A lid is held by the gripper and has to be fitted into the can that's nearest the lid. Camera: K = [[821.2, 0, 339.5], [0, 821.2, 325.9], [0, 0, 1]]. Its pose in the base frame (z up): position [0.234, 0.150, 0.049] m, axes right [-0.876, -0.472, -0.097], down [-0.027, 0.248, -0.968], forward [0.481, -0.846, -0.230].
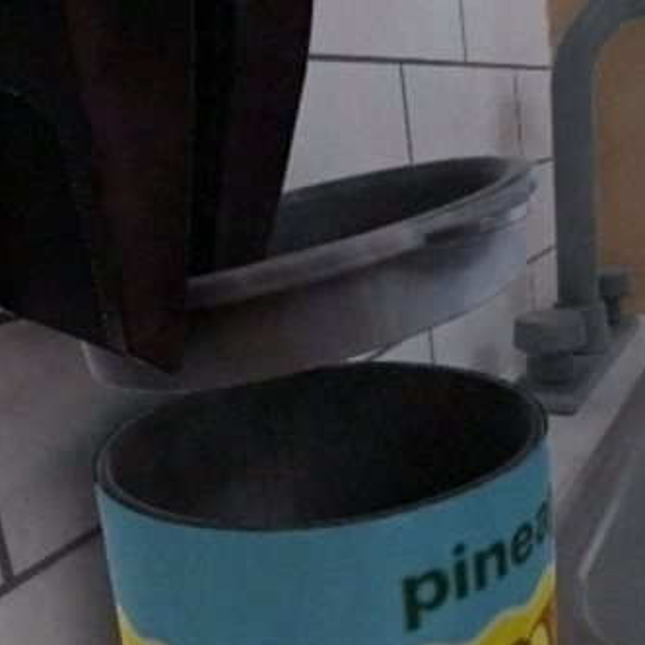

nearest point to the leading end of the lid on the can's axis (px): (306, 298)
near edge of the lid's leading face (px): (316, 370)
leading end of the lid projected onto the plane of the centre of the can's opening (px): (321, 432)
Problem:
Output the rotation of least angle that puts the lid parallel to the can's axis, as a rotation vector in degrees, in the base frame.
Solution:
[6, -6, 0]
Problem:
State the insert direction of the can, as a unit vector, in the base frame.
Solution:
[0.00, 0.00, -1.00]
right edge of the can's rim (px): (526, 401)
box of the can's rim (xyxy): [109, 365, 530, 523]
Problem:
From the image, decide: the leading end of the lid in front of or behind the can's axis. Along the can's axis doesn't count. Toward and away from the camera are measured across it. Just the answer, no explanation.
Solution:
in front
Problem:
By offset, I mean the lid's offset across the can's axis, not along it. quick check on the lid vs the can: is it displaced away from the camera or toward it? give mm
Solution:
toward the camera, 3.2 mm
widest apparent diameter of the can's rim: 425 px
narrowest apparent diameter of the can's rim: 151 px
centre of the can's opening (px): (320, 424)
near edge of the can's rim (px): (330, 519)
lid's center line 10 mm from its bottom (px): (288, 231)
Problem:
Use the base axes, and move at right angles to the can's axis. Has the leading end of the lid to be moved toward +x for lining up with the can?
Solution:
yes
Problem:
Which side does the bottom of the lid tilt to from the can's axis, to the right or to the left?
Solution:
right
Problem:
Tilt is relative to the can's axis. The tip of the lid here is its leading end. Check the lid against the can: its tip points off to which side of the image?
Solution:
Right
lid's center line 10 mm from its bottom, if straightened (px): (299, 229)
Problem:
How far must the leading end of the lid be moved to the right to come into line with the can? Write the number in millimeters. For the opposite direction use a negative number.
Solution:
-0.1
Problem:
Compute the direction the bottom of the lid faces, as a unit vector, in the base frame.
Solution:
[-0.11, -0.11, -0.99]
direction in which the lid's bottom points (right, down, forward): [0.24, 0.93, 0.27]
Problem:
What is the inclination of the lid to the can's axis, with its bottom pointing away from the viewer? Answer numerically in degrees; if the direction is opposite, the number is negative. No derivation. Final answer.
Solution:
+2
